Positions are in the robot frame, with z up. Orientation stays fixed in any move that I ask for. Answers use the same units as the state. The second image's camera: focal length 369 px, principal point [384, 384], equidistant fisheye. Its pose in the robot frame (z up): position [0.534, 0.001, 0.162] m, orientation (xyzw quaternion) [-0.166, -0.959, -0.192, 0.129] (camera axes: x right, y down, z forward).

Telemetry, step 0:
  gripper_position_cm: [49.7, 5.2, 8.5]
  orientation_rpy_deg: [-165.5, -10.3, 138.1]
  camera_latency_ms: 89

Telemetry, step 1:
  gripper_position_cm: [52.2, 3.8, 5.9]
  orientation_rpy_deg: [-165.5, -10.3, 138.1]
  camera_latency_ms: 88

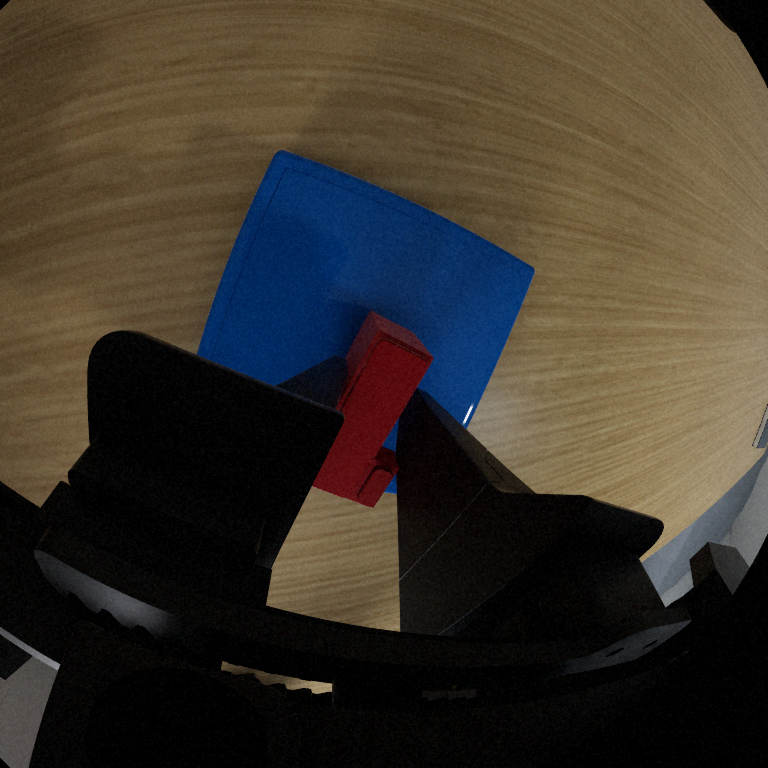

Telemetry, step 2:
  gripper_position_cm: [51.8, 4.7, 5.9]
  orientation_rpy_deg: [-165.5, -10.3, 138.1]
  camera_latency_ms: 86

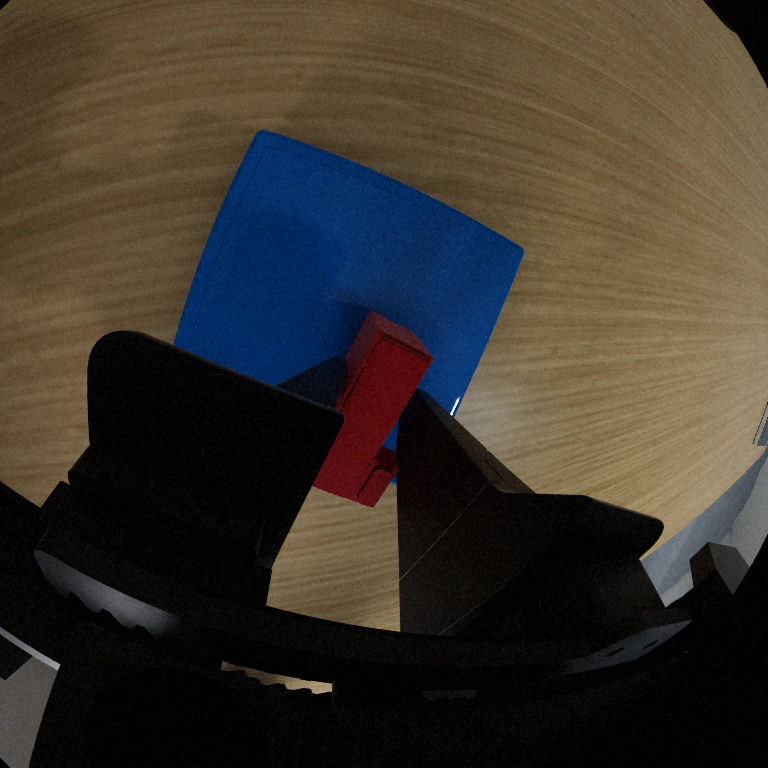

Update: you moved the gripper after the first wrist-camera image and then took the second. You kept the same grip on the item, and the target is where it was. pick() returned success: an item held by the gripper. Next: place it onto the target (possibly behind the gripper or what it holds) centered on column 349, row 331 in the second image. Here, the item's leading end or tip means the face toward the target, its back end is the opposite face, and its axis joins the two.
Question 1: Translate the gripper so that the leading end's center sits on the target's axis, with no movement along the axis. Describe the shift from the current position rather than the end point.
[-0.4, -1.7, 0.0]
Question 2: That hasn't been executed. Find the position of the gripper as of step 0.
[49.7, 5.2, 8.5]
